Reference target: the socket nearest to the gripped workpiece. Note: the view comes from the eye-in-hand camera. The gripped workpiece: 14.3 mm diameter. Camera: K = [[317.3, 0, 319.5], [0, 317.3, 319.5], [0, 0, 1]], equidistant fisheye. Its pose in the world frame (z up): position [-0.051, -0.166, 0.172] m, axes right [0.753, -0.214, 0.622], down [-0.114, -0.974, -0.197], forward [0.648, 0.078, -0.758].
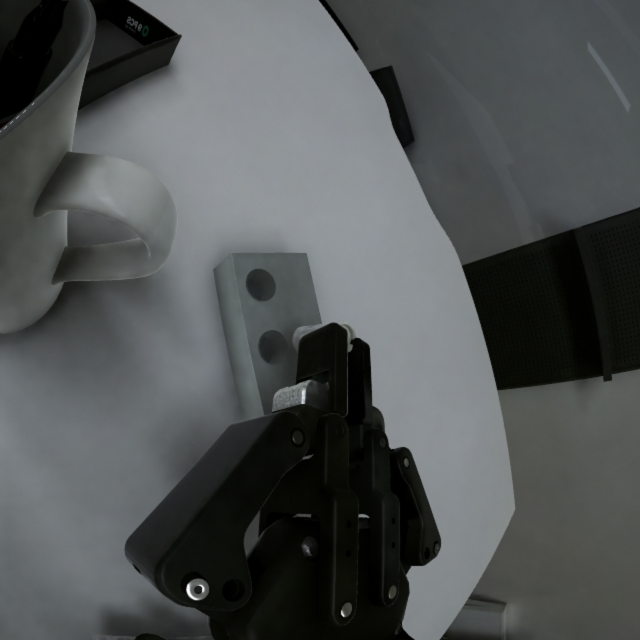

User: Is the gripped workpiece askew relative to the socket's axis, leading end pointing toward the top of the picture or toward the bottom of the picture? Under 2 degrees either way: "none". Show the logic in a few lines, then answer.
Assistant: Leading end at (303,341)
10 mm back along its center line: (317,339)
If it were straight, that would be at (316,338)
The difference has a component of 2.1 px toward the bottom of the picture
At about 2.18 px/mm, that's 2.1 / 2.18 = 1.0 mm
Its rear end leans asin(1.0 / 10) = 6° that way, so its leading end points toward the top of the picture
=> Up

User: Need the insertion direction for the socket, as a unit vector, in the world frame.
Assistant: [0.00, 0.00, -1.00]

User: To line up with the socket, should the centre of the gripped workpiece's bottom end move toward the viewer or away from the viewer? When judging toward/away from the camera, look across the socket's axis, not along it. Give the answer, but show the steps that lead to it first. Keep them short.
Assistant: Leading end at (303,341), socket at (273,347)
Gap along the axis ≈ 20.9 mm
Pushed straight in, it lands at (280,346)
Its miss has a component of 7.1 px away from the viewer
Scale that way ≈ 1.59 px/mm
Offset = 7.1 / 1.59 = 4.5 mm
=> Toward

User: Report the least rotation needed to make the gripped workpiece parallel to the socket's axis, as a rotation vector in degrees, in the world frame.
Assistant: [-5, -3, 0]

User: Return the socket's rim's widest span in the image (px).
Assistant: 35 px

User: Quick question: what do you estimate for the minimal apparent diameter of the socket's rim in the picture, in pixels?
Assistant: 30 px

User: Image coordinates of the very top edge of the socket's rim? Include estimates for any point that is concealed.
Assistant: (269,330)

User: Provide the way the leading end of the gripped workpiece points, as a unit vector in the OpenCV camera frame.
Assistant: [-0.68, 0.11, 0.73]

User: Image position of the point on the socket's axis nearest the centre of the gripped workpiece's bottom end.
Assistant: (296,341)

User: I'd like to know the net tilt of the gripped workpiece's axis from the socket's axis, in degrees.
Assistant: 6 degrees
